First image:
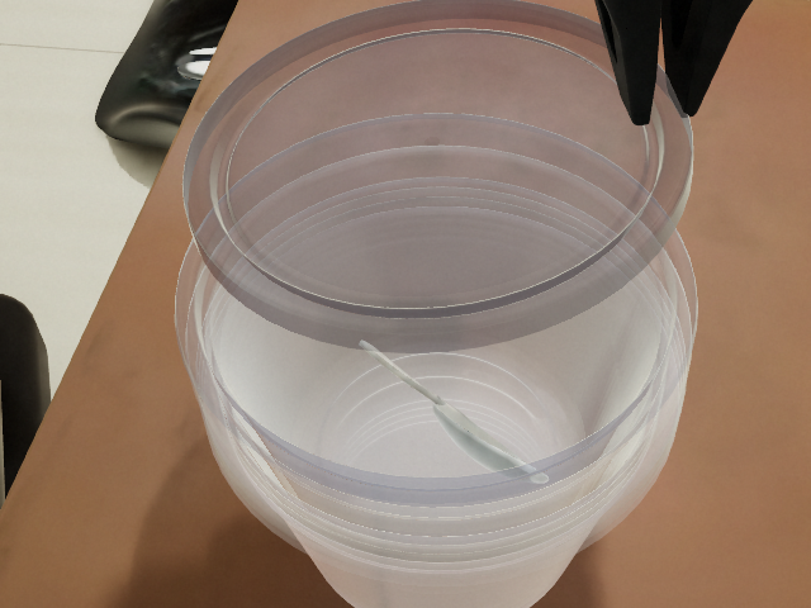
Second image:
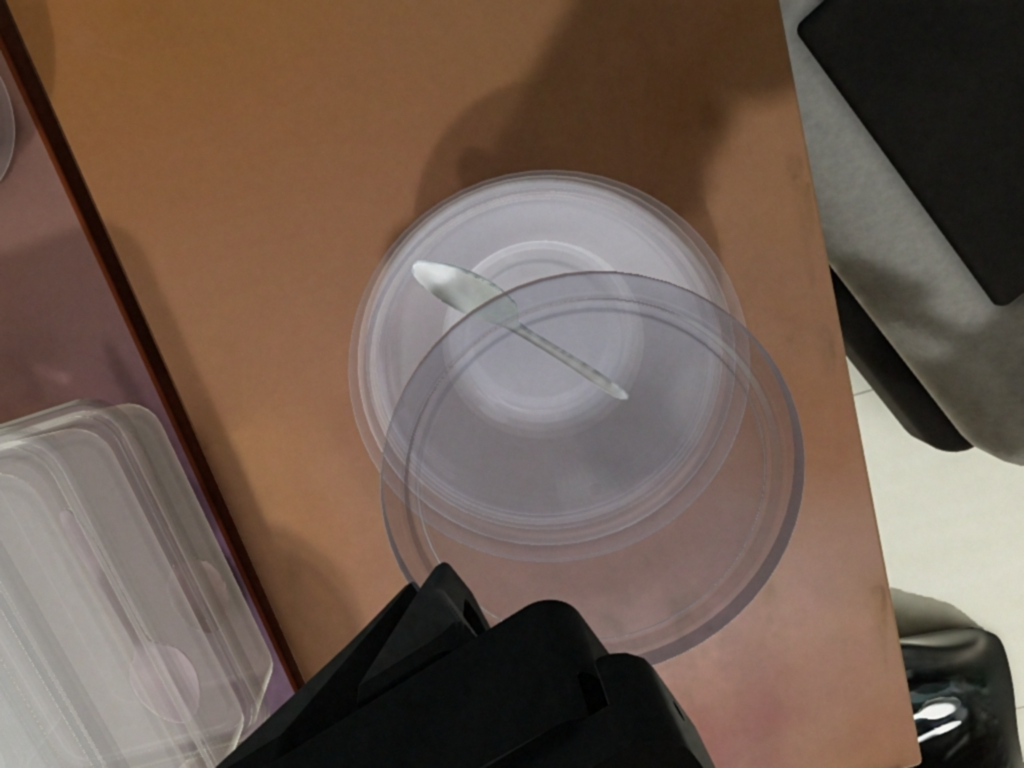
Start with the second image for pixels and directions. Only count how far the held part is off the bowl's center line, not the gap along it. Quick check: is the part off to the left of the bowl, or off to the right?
It's off to the right.

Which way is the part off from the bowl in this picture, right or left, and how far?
Right, 6.8 mm

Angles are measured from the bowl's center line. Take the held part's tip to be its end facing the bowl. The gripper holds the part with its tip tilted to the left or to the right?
The tip is tilted to the left.

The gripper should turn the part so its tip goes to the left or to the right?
So the tip goes to the right.

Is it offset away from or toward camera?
Away

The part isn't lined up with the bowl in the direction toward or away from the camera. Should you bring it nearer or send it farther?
Nearer
